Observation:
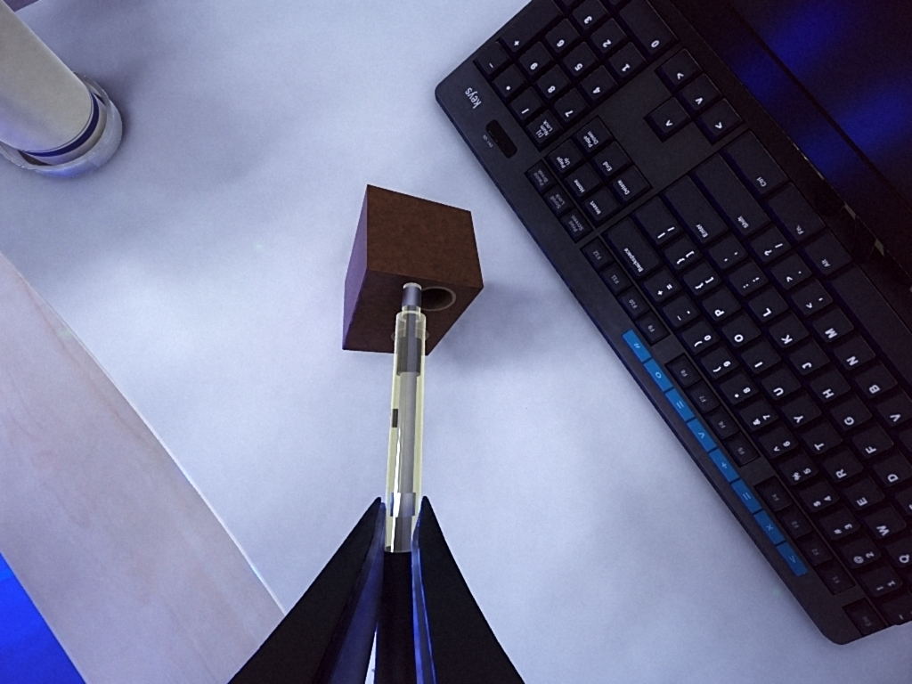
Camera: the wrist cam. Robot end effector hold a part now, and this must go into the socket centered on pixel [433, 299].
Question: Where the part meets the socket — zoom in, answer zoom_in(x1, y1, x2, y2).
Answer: zoom_in(330, 200, 480, 350)
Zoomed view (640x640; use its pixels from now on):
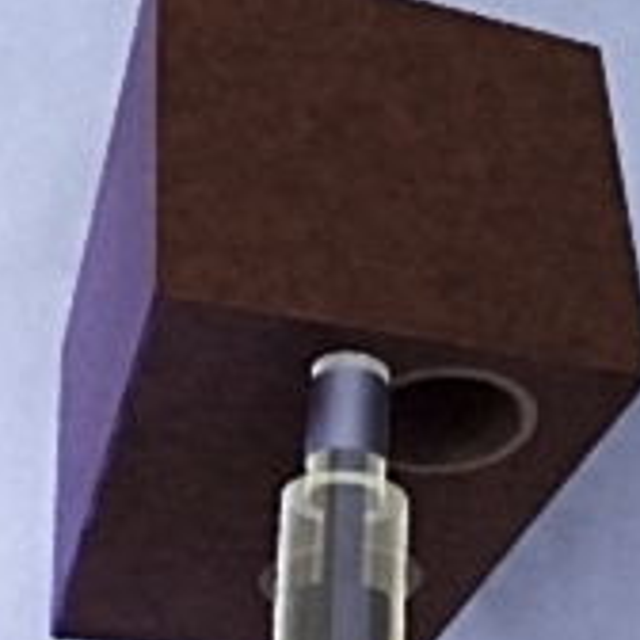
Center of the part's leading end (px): (350, 371)
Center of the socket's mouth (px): (442, 423)
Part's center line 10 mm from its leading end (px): (345, 483)
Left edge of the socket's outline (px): (360, 429)
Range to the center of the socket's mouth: 13.0 cm
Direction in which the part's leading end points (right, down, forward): [-0.01, -0.93, 0.36]
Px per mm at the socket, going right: 11.4
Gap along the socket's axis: 1.4 mm
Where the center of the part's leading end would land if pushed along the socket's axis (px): (349, 357)

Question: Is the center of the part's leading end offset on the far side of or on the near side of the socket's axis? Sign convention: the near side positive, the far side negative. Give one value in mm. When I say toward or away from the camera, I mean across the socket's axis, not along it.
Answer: 10.7

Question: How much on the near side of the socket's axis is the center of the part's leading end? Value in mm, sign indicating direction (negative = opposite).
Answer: 10.7

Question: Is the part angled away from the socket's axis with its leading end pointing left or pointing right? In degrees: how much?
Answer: 6 degrees right

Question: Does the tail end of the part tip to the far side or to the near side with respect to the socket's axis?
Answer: Far side

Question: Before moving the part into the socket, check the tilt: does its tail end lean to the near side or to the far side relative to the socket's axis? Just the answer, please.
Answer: Far side
